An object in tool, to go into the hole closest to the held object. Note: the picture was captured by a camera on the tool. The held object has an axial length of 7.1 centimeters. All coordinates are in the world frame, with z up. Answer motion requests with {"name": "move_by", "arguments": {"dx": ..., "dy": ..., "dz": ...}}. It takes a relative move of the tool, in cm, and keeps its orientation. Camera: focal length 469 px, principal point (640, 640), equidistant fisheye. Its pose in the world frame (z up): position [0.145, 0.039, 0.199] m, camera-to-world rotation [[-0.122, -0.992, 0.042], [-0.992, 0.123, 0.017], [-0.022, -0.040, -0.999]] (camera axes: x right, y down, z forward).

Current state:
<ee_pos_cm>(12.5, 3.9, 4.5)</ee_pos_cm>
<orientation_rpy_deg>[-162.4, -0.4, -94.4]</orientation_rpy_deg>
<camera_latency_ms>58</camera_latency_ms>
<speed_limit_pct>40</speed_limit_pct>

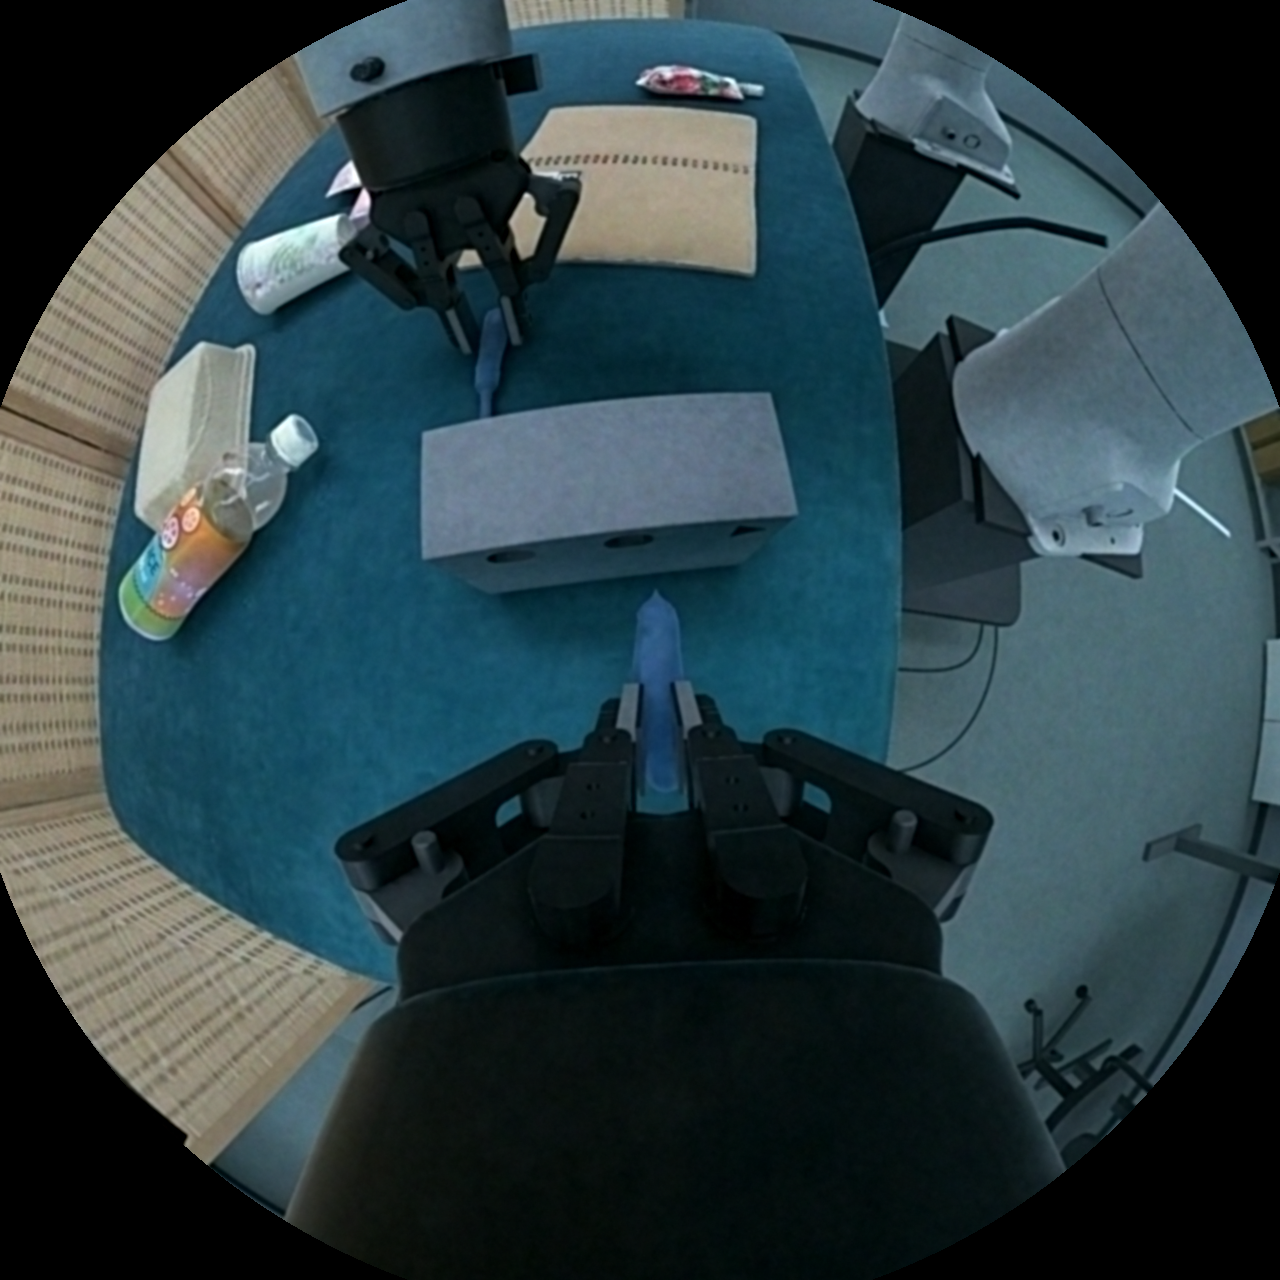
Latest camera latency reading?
58 ms
